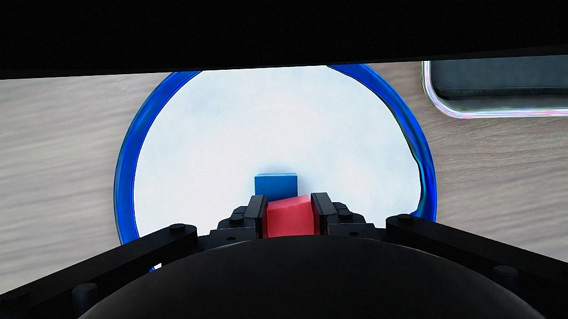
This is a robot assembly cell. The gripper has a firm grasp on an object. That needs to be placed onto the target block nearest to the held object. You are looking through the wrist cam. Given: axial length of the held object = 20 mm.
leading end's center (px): (291, 218)
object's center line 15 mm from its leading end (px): (291, 226)
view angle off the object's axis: 12 degrees

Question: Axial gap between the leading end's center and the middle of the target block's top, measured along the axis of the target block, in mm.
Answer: Unclear from nearly end-on: probably 0 to 15 mm. A side view would settle it.
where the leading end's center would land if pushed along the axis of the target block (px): (291, 218)
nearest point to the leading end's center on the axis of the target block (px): (276, 197)

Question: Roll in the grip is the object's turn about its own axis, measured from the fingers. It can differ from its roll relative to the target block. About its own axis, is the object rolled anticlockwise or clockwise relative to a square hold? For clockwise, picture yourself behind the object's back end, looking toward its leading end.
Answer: anticlockwise

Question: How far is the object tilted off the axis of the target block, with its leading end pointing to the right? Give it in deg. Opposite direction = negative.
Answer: 0

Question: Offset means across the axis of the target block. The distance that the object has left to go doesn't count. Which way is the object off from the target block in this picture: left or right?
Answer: right

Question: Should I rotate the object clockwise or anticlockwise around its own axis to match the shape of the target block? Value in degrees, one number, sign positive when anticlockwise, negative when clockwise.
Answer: -10

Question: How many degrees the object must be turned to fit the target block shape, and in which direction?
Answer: 10° clockwise

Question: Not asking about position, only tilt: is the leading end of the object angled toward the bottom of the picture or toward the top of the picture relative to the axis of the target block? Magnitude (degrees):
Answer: 1 degree up

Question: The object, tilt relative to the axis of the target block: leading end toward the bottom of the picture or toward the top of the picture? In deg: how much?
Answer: 1 degree up

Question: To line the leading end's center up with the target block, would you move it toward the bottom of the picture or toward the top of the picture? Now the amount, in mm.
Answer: 10 mm up

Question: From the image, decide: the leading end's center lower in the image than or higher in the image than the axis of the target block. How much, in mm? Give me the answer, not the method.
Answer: 10 mm lower
